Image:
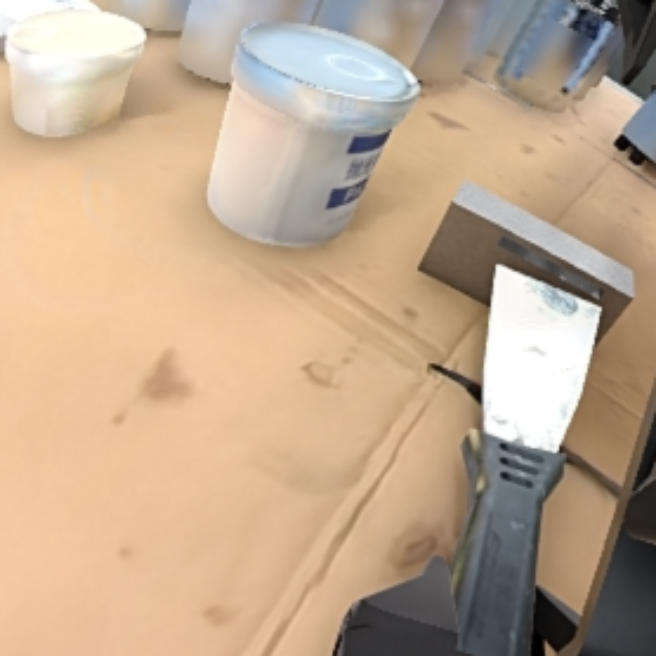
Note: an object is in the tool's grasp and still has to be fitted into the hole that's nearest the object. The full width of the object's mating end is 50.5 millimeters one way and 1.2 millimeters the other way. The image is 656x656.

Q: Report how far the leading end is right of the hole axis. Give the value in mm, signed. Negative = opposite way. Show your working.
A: Leading end at [549, 286], hole at [551, 267]
Gap along the axis ≈ 17.8 mm
Pushed straight in, it lands at [552, 266]
Its miss has a component of 0.9 px right
Scale that way ≈ 2.16 px/mm
Offset = 0.9 / 2.16 = 0.4 mm
=> 0.4
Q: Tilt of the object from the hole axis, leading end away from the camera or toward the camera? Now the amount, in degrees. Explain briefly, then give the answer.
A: If it were straight, the object would be seen about 31° from end-on
It's seen about 36° from end-on
Its rear end leans 36 - 31 = 5° away from the camera, so its leading end points toward the camera
=> toward, 5 degrees
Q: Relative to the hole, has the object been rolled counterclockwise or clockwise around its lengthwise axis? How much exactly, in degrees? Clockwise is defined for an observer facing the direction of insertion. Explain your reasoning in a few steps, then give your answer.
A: Across its leading end, its midline runs from [496, 264] to [601, 307]
Matched to the hole, that would run from [498, 260] to [598, 311]
So it's rolled about 6° counterclockwise
=> counterclockwise, 6 degrees
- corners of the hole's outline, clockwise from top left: [502, 235], [605, 291], [598, 299], [497, 244]
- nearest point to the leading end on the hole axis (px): [548, 287]
